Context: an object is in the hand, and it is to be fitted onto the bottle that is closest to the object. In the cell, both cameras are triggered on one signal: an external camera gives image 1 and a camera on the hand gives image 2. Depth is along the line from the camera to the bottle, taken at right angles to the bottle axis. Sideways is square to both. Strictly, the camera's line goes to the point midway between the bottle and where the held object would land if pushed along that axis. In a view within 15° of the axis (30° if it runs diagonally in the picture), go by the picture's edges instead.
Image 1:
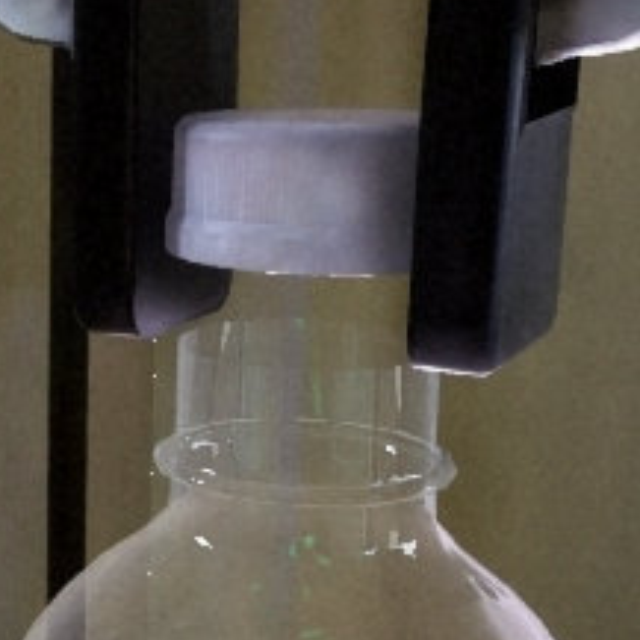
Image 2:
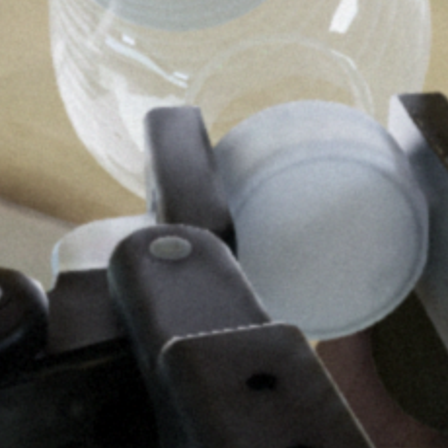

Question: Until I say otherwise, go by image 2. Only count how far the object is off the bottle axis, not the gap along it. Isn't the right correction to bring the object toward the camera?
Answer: Yes
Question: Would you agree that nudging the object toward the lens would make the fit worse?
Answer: No
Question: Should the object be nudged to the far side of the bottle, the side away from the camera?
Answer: No
